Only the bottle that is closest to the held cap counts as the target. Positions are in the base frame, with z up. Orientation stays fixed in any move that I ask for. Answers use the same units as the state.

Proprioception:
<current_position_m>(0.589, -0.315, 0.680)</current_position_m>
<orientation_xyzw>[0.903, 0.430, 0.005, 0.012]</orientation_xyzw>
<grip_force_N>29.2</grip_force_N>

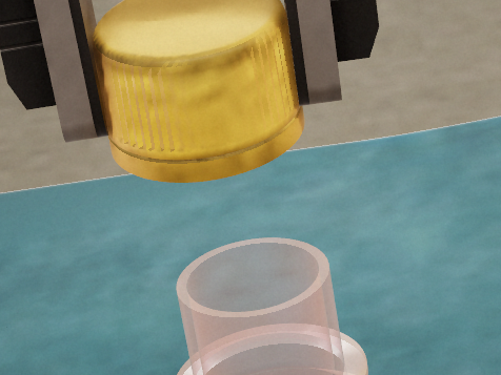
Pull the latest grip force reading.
29.2 N

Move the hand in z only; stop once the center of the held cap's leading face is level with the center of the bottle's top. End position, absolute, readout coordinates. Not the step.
(0.589, -0.315, 0.651)
